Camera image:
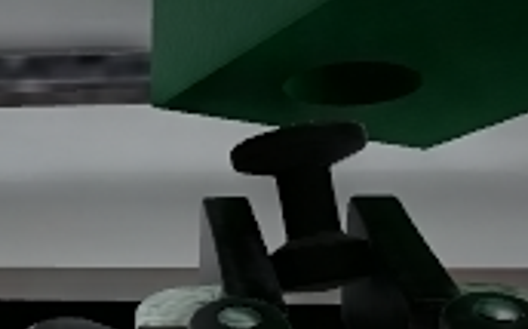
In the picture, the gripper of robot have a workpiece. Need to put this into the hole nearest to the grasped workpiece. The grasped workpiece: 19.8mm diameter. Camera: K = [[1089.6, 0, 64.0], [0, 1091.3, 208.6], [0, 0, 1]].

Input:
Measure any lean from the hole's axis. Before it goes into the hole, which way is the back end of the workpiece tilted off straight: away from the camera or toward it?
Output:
The back end is tilted 5° away from the camera.

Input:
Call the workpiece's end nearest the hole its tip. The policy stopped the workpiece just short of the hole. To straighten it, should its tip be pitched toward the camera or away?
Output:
Its tip should be pitched away from the camera.

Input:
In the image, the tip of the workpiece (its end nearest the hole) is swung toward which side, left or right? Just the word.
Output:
left

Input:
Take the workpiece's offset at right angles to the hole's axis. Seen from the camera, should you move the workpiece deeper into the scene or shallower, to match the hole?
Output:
Deeper

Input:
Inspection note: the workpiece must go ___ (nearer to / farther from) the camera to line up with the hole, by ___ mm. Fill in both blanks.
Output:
Farther from, 5 mm

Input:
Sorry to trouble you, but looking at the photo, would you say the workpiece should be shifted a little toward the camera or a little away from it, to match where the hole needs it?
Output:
away

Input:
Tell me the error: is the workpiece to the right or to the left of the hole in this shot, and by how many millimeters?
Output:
To the left, 8 millimeters

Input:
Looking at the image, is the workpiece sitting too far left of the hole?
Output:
Yes
